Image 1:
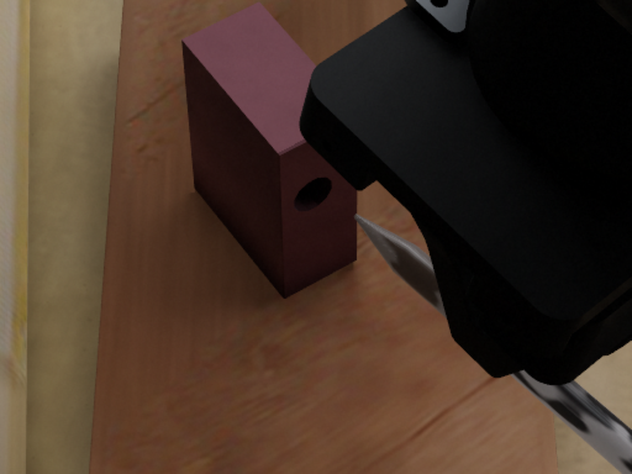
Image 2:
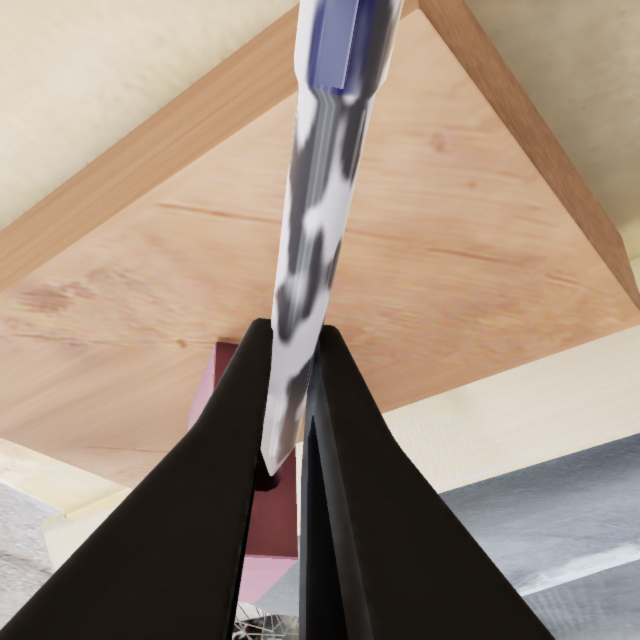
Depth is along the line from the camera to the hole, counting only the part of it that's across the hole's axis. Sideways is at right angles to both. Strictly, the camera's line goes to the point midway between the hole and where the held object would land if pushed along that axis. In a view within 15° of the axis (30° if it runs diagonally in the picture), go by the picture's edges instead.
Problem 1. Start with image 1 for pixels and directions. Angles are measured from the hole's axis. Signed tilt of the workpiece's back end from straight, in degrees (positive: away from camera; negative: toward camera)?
+8°
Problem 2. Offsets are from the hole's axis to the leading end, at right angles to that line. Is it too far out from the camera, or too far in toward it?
Too far in toward the camera, 5.9 mm.
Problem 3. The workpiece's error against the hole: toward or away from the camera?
Toward
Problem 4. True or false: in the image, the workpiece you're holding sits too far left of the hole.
False
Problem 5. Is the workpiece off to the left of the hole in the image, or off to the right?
It's off to the right.
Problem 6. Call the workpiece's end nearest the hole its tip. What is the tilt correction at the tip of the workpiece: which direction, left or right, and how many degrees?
Right, 8°
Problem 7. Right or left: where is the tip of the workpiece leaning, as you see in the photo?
left
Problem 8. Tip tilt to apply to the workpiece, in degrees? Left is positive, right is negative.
-8°
